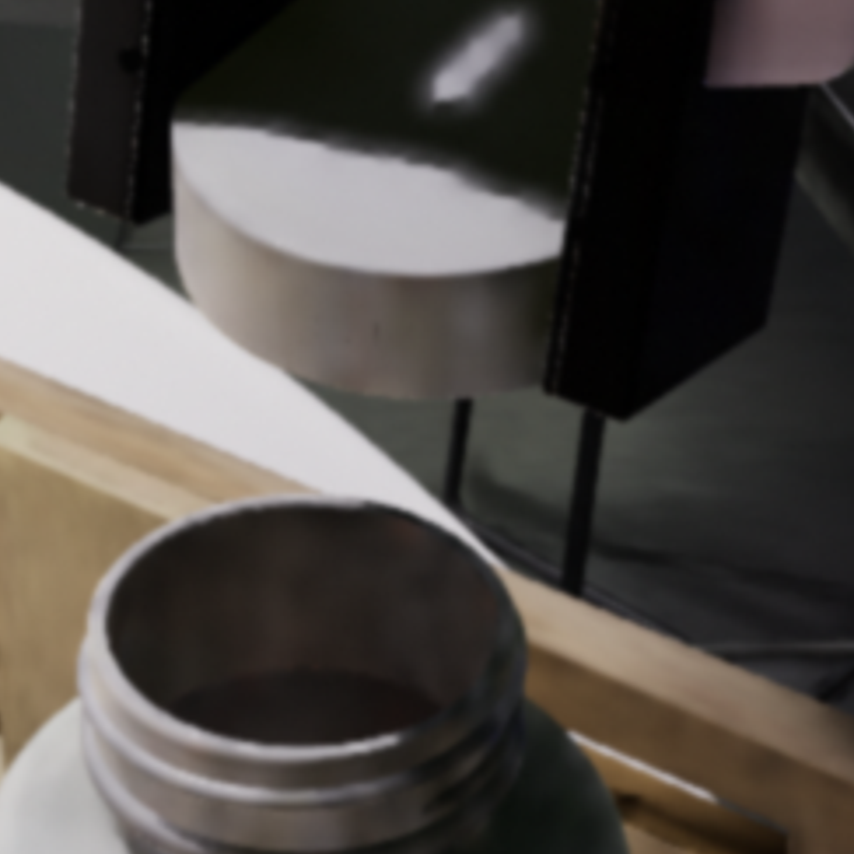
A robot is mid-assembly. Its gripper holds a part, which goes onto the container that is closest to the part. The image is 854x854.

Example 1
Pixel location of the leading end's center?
(438, 235)

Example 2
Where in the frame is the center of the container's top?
(301, 617)

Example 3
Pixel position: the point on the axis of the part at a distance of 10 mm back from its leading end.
(436, 126)

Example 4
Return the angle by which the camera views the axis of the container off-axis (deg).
52°

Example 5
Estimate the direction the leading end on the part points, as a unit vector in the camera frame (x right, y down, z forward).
[0.05, 0.74, 0.67]

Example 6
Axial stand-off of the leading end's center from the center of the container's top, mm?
34.3 mm

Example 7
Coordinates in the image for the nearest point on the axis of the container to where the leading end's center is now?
(300, 260)

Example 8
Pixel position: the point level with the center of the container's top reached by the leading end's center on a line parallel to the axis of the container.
(429, 591)

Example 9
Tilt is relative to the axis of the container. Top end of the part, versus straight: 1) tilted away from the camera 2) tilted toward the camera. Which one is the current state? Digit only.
2

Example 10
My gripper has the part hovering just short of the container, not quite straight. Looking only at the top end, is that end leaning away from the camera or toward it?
Toward the camera.

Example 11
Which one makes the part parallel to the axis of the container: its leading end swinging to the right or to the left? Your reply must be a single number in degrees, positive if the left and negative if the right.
2

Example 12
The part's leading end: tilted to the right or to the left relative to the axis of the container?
right

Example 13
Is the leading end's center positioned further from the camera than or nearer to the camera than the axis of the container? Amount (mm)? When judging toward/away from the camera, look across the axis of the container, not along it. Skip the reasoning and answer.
further, 3.6 mm

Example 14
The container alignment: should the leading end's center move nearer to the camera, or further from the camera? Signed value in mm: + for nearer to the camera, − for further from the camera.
3.6
